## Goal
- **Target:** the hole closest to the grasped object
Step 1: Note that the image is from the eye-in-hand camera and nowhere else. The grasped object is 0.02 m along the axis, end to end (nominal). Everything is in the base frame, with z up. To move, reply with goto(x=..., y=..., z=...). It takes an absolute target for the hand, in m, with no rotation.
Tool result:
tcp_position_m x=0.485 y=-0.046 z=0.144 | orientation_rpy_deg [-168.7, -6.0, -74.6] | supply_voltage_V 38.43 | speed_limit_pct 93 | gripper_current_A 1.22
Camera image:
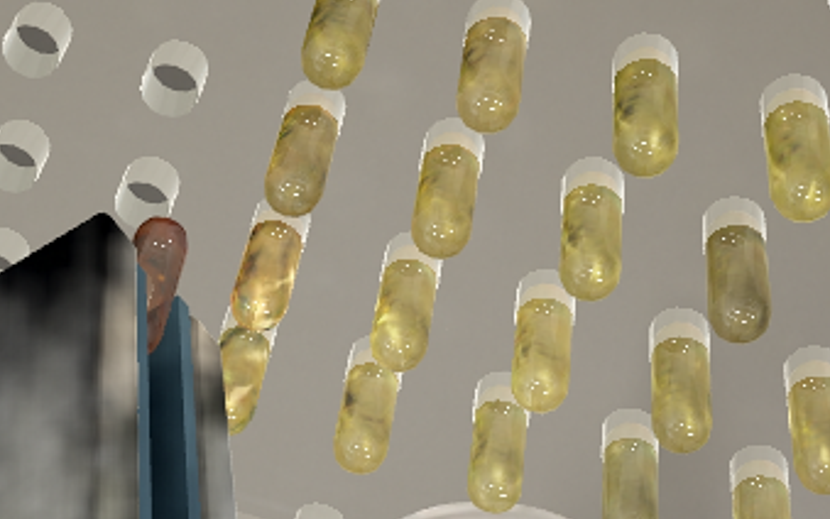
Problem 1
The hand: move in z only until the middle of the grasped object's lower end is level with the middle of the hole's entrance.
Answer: goto(x=0.485, y=-0.046, z=0.138)
